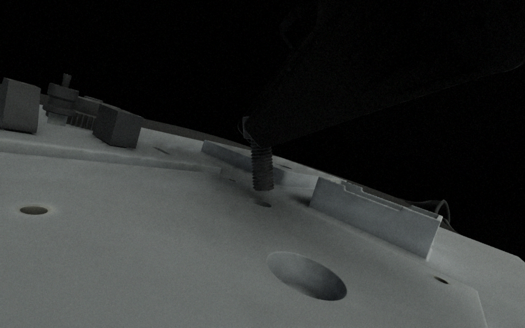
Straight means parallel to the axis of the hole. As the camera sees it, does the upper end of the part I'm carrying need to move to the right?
Yes
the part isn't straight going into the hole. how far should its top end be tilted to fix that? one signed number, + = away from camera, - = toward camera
+6°
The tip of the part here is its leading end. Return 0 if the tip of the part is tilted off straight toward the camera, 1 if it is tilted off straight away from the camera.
1
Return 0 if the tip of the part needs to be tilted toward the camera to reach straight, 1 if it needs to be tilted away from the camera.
0
